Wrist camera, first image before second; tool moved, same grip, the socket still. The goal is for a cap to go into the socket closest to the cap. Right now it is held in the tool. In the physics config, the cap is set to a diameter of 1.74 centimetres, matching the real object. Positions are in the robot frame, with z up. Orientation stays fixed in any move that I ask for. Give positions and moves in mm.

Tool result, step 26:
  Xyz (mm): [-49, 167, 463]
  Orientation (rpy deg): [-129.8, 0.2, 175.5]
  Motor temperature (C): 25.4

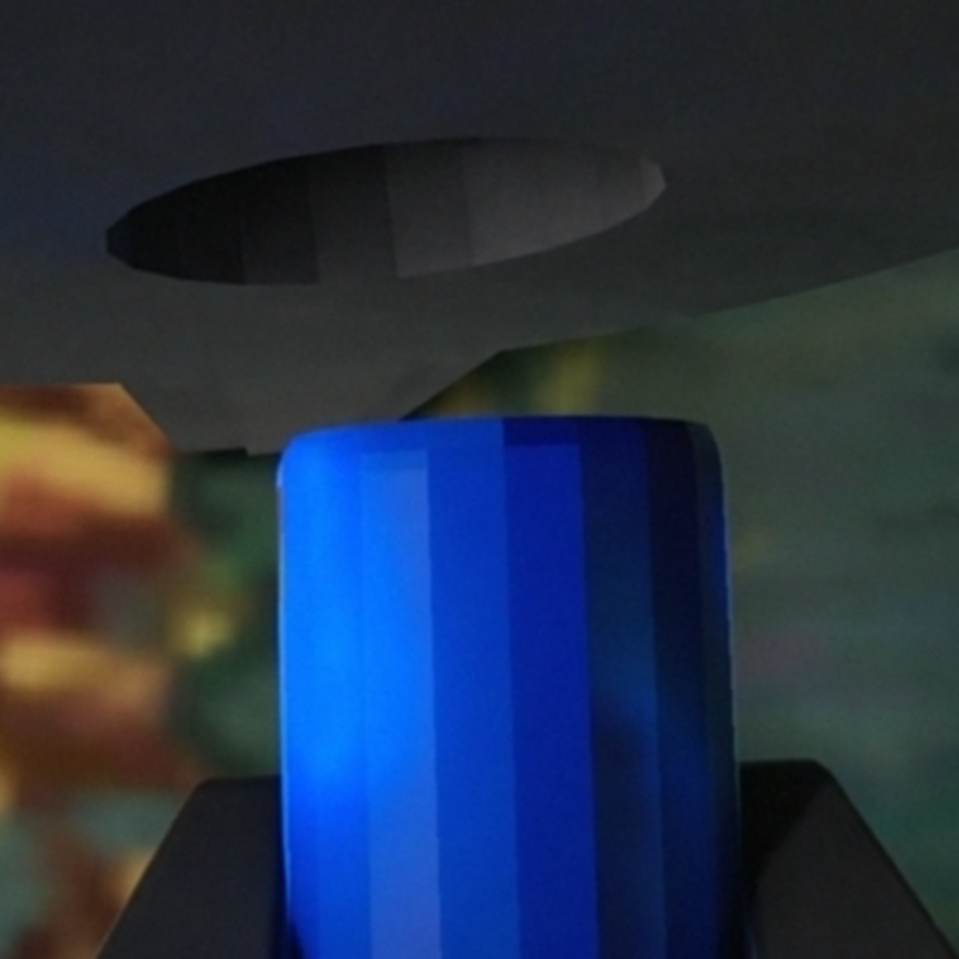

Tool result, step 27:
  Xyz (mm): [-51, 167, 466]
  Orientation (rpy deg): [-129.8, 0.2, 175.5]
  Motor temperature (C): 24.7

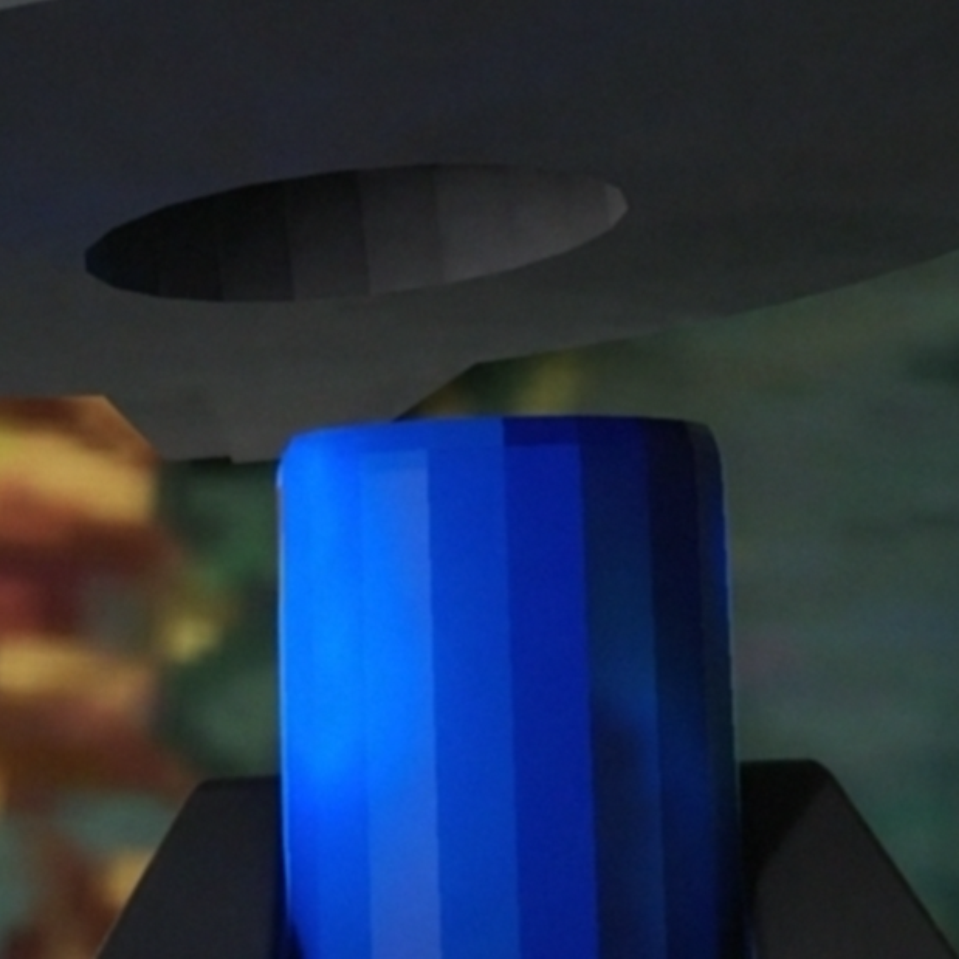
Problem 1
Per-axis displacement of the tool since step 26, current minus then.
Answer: [-2, 0, 3]
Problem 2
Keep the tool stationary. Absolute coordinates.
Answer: [-51, 167, 466]
